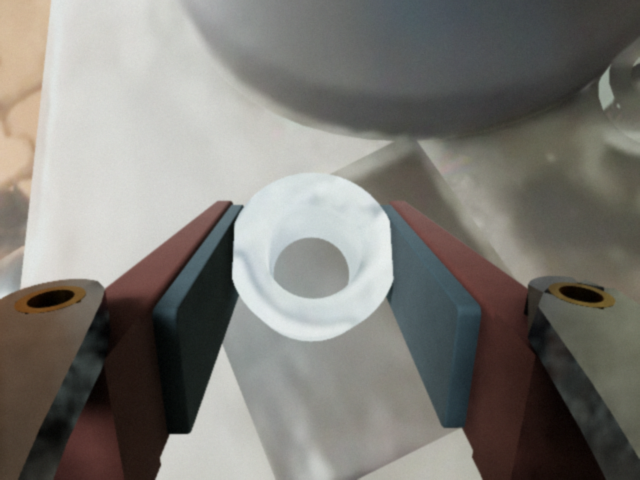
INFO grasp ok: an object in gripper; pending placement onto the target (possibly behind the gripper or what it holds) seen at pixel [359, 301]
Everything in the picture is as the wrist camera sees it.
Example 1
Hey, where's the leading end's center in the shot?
(311, 273)
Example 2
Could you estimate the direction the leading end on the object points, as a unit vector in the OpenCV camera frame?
[-0.04, 0.28, 0.96]
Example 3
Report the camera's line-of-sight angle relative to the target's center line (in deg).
9.4
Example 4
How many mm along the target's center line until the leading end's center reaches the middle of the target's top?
Unclear when looking along the axis: roughly 1 to 15 mm. A side view would settle it.
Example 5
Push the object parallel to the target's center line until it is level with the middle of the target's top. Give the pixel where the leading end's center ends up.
(315, 278)
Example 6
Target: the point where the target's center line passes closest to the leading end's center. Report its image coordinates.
(357, 297)
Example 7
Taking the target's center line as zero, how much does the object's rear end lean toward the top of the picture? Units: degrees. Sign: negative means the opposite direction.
-1.5
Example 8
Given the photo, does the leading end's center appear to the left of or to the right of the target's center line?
left
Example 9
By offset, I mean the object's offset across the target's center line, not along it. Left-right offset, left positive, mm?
13.2 mm
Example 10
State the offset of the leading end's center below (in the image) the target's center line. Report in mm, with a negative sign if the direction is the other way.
-7.3
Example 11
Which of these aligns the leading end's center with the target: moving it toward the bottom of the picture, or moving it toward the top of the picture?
down
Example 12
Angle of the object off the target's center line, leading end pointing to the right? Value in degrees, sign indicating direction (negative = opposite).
-10.8
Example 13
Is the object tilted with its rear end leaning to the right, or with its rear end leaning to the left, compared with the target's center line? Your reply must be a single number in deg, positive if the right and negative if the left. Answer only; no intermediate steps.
10.8
